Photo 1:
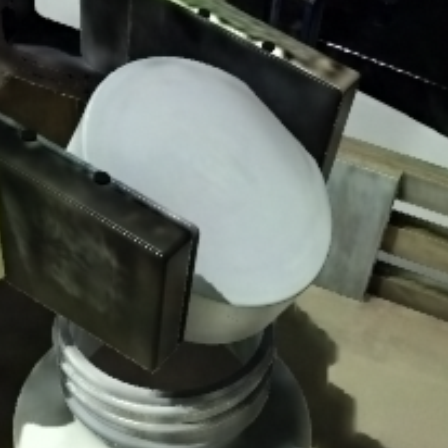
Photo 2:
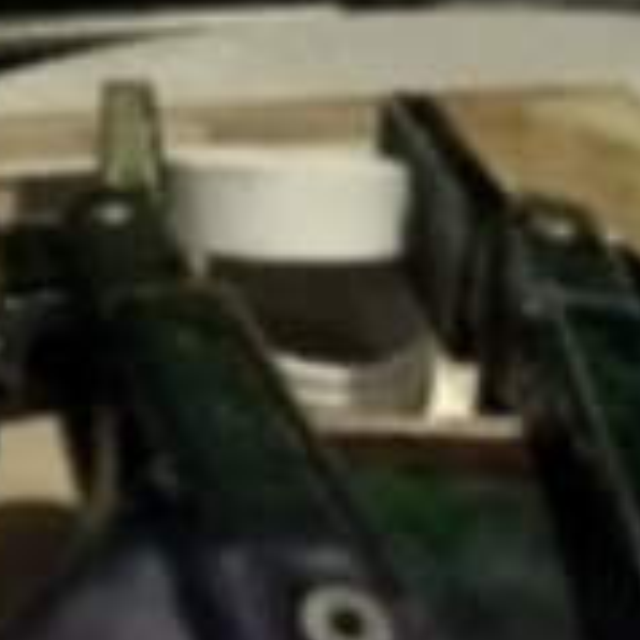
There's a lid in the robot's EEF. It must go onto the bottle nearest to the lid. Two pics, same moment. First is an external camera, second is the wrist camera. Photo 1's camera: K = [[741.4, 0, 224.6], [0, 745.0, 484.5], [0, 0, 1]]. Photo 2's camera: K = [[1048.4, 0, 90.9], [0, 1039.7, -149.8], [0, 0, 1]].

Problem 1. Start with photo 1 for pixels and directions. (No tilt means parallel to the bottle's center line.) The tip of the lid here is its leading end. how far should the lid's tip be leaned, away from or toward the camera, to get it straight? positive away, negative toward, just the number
-16°
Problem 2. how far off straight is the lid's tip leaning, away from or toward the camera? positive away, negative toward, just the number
+16°
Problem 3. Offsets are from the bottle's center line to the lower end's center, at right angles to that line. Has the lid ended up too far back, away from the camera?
Yes
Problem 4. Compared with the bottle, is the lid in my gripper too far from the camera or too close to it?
It's too far from the camera.
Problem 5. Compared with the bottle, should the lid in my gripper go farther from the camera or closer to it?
It should go closer to the camera.
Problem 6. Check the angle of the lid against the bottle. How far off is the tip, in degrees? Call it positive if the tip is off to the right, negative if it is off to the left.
-23°
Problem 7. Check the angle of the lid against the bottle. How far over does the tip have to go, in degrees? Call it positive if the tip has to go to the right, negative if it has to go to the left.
+23°
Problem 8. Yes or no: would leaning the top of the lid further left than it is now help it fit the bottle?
yes
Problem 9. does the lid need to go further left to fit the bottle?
yes
